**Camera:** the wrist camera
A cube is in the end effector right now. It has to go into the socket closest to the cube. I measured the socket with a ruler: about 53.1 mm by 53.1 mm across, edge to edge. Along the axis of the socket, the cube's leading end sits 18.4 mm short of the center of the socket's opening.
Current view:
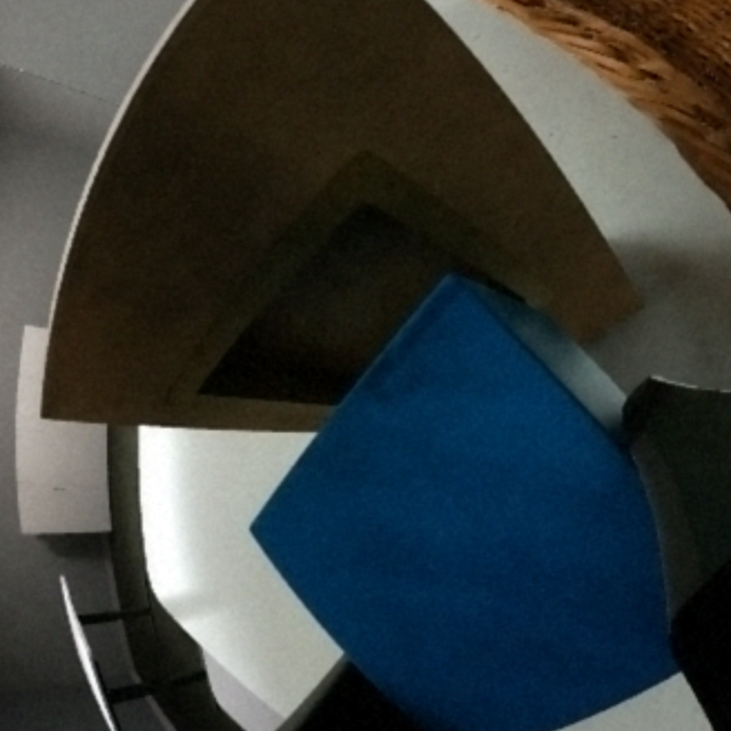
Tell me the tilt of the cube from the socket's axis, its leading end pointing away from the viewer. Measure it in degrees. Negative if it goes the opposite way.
-3
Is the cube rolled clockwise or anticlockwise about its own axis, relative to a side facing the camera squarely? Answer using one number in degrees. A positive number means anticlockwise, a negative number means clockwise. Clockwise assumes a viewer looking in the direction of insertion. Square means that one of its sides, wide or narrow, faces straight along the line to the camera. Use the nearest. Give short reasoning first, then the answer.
Across its leading end, its midline runs from (339, 487) to (514, 297)
Square to the camera, that would run from (309, 496) to (520, 314)
So it's rolled about 26° anticlockwise
Answer: 26
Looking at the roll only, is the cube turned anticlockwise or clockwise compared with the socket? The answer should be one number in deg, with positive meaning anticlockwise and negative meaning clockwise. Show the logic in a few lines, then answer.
Across its leading end, its midline runs from (339, 487) to (514, 297)
Matched to the socket, that would run from (343, 486) to (512, 296)
So it's rolled about 3° clockwise
Answer: -3
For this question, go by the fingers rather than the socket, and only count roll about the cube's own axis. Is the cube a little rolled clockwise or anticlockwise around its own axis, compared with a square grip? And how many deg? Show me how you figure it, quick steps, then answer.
Across its leading end, its midline runs from (339, 487) to (514, 297)
Square in the fingers, that would run from (340, 487) to (513, 296)
So it's rolled about 1° clockwise
Answer: clockwise, 1 deg
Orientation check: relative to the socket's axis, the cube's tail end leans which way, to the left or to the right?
right
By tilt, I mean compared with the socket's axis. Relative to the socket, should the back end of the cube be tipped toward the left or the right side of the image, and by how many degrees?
Toward the left side, 19 degrees
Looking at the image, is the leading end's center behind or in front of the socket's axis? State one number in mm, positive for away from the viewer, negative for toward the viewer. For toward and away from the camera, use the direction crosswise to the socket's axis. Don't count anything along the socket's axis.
-7.5
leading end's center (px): (414, 404)
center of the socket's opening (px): (368, 342)
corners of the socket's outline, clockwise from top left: (364, 200), (529, 301), (373, 408), (195, 393)
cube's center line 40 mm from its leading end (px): (573, 580)
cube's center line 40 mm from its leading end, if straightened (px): (506, 628)
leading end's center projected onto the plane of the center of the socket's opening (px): (382, 317)
